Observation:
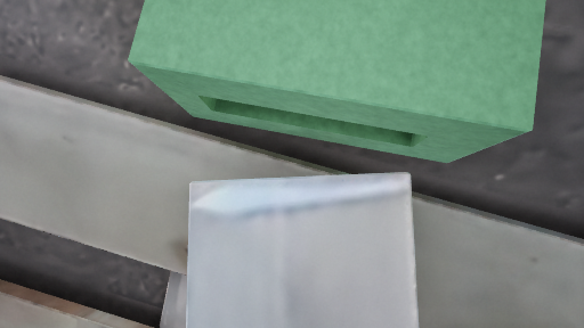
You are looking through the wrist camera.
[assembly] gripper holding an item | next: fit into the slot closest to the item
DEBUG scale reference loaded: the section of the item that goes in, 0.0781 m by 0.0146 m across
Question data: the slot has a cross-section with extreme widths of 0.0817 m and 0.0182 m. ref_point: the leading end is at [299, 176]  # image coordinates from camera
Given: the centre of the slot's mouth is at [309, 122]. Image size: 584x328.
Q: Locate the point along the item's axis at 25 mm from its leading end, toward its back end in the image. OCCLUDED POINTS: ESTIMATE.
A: [301, 245]
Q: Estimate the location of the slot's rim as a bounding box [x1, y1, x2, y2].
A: [197, 95, 428, 147]
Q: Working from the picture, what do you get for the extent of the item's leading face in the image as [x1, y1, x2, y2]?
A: [190, 171, 411, 181]
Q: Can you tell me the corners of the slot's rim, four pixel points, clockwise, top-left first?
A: [197, 95], [428, 136], [412, 147], [211, 110]
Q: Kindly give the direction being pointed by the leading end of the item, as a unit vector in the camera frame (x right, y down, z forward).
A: [-0.02, -0.99, 0.14]
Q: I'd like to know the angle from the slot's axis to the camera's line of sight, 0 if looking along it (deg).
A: 75
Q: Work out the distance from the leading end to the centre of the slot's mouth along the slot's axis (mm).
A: 20.6
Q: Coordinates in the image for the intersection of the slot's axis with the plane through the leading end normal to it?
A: [299, 176]
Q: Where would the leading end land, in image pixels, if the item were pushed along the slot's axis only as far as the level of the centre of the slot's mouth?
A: [310, 123]
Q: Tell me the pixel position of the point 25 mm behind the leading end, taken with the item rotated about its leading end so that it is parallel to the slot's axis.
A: [286, 244]
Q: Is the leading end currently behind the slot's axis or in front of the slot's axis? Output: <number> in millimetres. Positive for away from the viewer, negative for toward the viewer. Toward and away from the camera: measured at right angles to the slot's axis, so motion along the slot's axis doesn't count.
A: 2.2
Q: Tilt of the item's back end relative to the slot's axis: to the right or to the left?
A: Right
